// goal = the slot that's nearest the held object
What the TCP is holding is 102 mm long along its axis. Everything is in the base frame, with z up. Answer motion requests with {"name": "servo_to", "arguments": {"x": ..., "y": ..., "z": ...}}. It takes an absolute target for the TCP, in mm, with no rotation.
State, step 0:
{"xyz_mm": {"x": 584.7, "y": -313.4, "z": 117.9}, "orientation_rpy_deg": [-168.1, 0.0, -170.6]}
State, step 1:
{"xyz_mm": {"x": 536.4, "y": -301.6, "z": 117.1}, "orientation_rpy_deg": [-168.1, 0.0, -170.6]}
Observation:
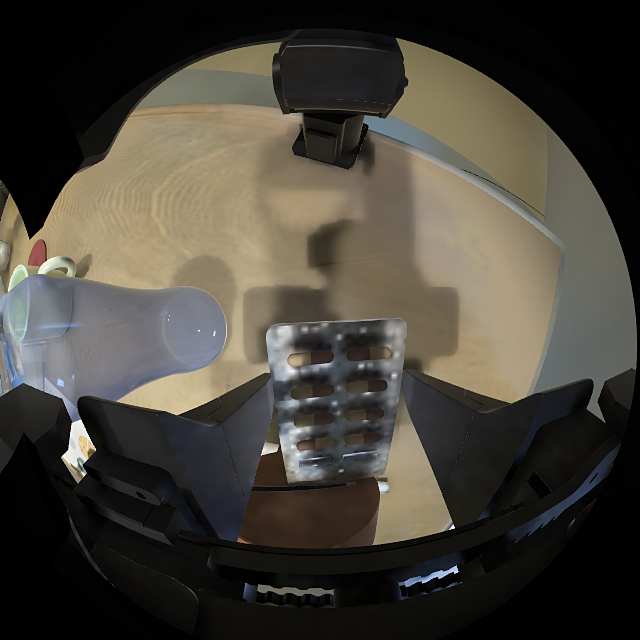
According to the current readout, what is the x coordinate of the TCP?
536.4 mm
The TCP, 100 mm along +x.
{"name": "servo_to", "arguments": {"x": 636.4, "y": -301.6, "z": 117.1}}
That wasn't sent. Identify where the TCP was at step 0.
{"x": 584.7, "y": -313.4, "z": 117.9}
